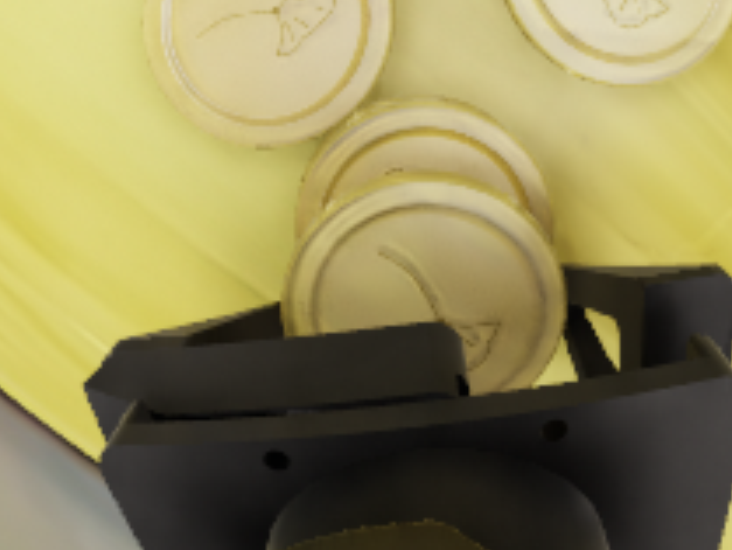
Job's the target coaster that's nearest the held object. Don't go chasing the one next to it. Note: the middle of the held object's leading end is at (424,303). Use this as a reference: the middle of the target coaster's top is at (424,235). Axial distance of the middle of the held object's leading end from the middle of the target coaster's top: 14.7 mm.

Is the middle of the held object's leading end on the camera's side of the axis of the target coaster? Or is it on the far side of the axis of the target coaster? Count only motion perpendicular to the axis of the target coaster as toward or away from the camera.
Far side
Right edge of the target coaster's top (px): (556,233)
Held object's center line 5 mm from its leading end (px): (424,311)
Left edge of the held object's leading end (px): (286,304)
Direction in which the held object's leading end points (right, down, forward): [0.00, -0.34, 0.94]
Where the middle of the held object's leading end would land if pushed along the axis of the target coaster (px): (423,282)
